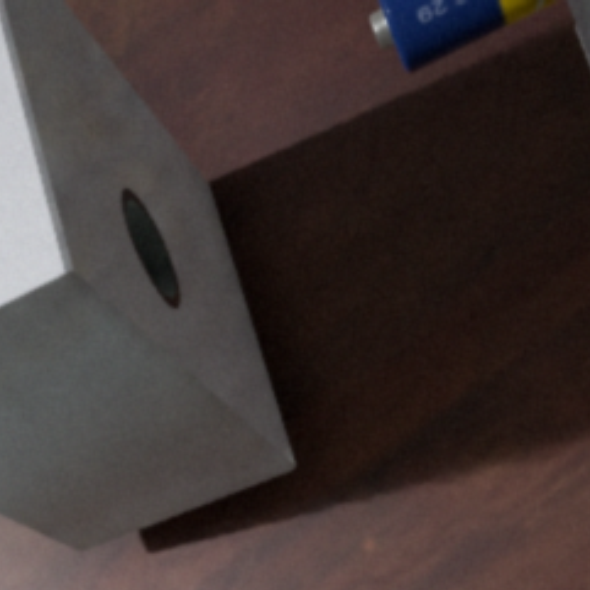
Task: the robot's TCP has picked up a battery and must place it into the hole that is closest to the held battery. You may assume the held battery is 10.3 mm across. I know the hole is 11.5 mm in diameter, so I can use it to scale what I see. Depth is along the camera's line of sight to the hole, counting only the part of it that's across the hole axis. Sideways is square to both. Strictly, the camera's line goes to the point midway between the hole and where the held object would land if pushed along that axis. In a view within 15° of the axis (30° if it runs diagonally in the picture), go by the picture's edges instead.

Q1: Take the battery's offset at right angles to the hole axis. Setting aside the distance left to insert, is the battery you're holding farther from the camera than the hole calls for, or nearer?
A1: Farther
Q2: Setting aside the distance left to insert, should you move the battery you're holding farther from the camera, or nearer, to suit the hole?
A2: Nearer
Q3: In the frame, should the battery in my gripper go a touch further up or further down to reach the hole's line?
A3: down
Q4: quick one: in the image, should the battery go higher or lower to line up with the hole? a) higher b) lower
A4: b
